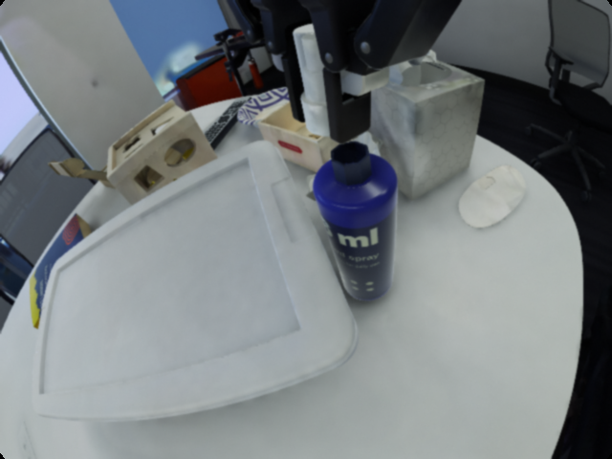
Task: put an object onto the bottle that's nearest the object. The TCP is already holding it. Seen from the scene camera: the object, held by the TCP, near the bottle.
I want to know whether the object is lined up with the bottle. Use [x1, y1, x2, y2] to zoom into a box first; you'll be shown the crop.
[270, 70, 380, 180]
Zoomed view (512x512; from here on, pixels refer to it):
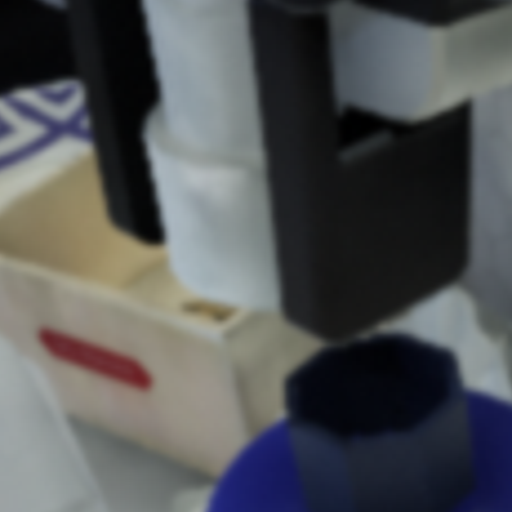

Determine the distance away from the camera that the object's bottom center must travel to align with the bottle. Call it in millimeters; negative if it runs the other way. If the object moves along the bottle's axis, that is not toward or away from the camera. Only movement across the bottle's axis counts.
-8.1

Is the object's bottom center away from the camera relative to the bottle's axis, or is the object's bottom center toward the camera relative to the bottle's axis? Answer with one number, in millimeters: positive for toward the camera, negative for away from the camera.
-8.1

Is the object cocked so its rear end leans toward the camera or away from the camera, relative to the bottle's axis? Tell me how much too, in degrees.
toward, 2°

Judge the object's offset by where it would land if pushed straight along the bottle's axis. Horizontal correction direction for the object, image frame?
right

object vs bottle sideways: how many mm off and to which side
5.7 mm, left
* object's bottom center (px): [292, 240]
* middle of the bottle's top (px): [372, 386]
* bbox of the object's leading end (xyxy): [169, 180, 416, 312]
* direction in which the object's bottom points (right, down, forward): [0.17, 0.55, 0.81]
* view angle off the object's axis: 58°
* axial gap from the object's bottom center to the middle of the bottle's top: 16.4 mm
